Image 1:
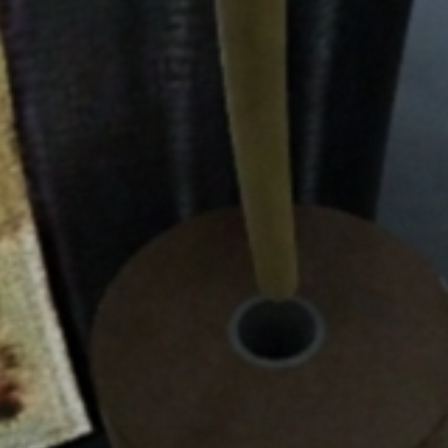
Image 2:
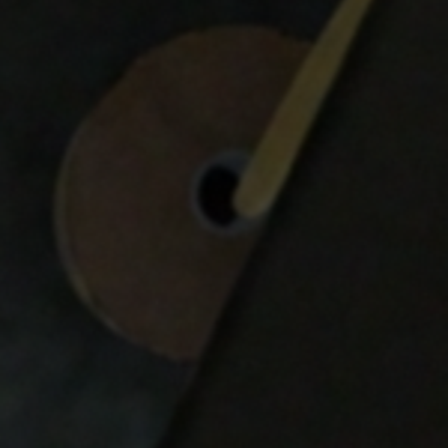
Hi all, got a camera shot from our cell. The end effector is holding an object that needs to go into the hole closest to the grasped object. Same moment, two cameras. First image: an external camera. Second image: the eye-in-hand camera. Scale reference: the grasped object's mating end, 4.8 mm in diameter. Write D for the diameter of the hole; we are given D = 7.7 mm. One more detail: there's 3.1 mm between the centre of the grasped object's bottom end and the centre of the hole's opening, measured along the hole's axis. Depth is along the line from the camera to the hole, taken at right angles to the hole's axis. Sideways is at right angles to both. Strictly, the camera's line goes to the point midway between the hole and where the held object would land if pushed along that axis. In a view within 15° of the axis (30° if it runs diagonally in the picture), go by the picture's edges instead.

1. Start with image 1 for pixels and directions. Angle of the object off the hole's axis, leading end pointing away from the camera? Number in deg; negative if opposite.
2.1

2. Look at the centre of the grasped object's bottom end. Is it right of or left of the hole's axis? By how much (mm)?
right, 0.3 mm

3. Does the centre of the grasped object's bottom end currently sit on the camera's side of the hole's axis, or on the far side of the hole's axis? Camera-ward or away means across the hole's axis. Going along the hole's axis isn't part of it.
far side

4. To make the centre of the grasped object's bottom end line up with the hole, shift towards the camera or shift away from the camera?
towards

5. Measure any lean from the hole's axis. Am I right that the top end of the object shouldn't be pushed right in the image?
No

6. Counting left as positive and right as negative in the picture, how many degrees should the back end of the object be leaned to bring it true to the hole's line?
-5.7°
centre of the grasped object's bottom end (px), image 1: (279, 290)
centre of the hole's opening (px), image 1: (276, 328)
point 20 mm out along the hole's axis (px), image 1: (276, 156)
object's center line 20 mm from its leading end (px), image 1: (258, 115)
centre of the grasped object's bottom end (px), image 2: (249, 201)
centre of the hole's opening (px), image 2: (231, 192)
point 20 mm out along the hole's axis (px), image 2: (247, 187)
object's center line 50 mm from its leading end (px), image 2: (298, 133)
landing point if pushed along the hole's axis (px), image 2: (246, 201)
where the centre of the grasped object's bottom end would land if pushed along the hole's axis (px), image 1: (280, 312)
